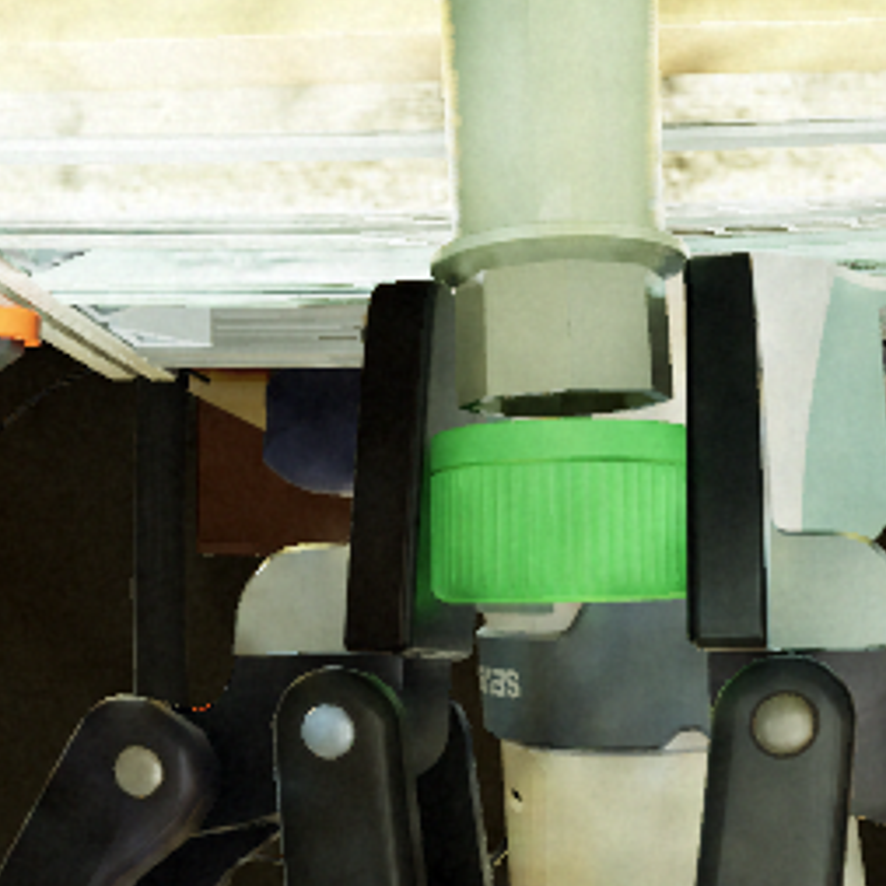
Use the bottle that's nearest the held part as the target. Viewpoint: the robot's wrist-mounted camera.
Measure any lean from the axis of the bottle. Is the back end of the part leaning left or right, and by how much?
Left, 2°

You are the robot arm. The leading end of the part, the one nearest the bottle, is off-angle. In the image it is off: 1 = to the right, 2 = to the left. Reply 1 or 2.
1

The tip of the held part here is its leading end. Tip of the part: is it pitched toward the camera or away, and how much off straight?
Away, 2°

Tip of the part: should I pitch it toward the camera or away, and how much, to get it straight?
Toward, 2°
